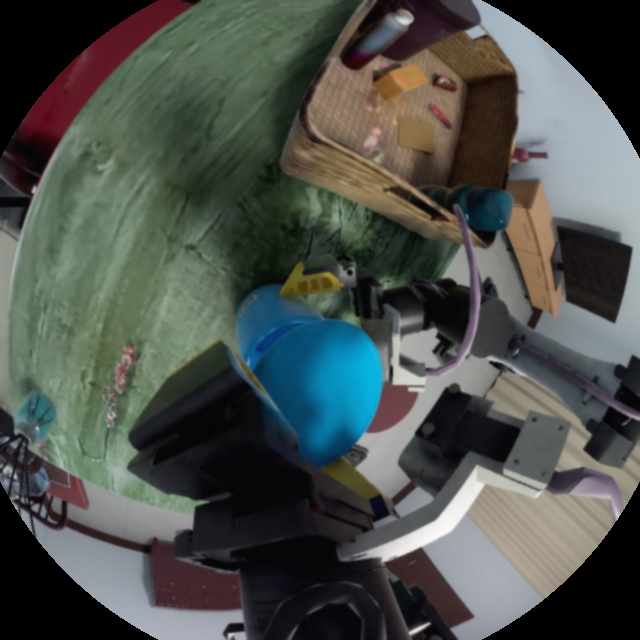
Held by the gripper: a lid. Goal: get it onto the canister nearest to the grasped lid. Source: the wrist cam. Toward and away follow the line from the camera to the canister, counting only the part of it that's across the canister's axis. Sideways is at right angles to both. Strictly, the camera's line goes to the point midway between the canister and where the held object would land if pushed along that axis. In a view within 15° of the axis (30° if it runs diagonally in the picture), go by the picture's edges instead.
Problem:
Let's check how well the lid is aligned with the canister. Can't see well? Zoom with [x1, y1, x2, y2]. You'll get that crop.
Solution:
[140, 190, 450, 500]
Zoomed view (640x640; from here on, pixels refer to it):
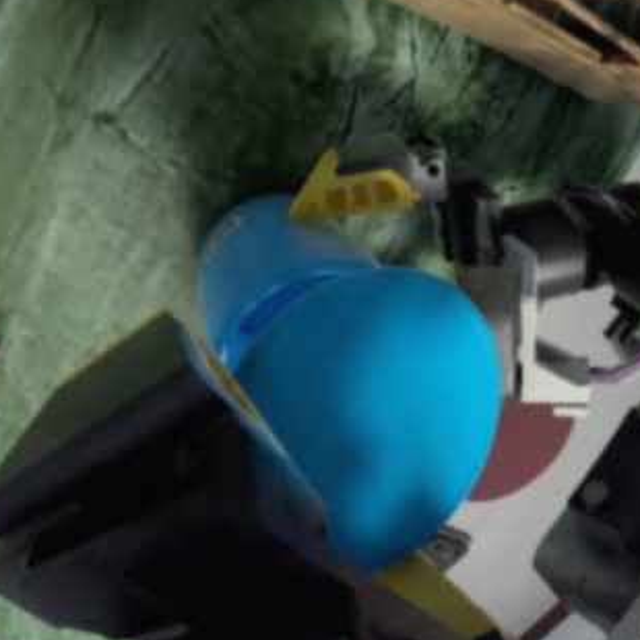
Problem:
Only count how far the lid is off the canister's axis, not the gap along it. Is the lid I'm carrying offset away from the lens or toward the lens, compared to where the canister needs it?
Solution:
It's offset toward the lens.
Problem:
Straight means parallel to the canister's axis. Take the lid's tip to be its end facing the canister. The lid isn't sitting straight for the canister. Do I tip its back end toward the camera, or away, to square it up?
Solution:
Away
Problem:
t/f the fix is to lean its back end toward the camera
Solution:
false
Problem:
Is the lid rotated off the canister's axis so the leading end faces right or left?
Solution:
left
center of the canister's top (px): (324, 367)
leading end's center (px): (374, 435)
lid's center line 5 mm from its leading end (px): (384, 442)
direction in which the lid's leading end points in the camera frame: [-0.57, -0.12, 0.81]
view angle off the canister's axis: 36°
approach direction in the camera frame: [-0.35, -0.36, 0.86]
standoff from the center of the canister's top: 69.5 mm
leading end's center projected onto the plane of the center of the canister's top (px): (313, 327)
